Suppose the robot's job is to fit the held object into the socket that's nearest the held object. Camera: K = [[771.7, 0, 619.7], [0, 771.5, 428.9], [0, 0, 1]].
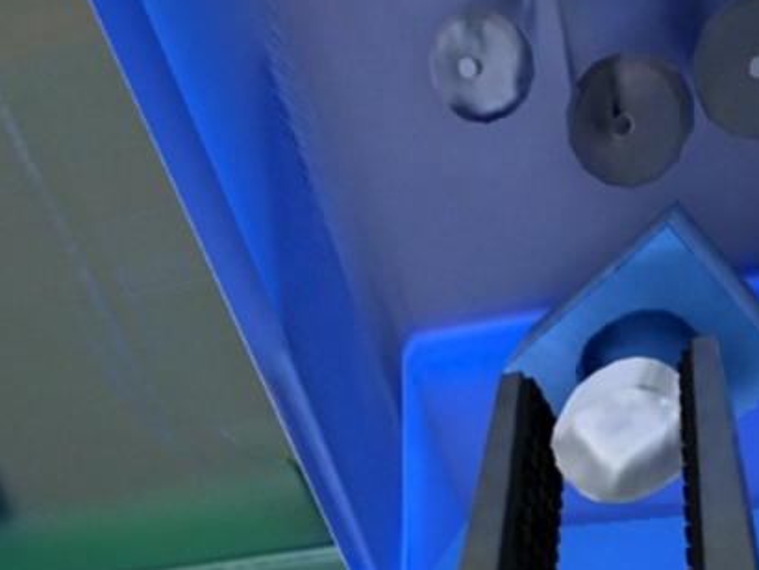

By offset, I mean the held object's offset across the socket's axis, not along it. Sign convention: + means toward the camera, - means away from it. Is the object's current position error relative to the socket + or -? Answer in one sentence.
The error is -.
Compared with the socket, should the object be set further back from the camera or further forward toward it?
Further forward
